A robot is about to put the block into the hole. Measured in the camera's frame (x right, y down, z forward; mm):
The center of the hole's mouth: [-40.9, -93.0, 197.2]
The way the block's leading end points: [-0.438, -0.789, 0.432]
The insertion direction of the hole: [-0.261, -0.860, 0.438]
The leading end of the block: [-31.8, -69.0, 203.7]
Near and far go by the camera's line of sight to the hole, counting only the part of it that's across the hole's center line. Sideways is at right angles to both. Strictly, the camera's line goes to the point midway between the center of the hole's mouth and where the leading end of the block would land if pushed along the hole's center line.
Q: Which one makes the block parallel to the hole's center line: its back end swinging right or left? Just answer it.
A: Left
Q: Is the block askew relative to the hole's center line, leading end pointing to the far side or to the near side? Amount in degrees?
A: 1° to the far side
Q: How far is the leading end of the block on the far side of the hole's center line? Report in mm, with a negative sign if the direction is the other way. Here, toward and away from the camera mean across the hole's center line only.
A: 17
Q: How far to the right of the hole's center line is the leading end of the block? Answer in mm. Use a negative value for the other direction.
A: 3
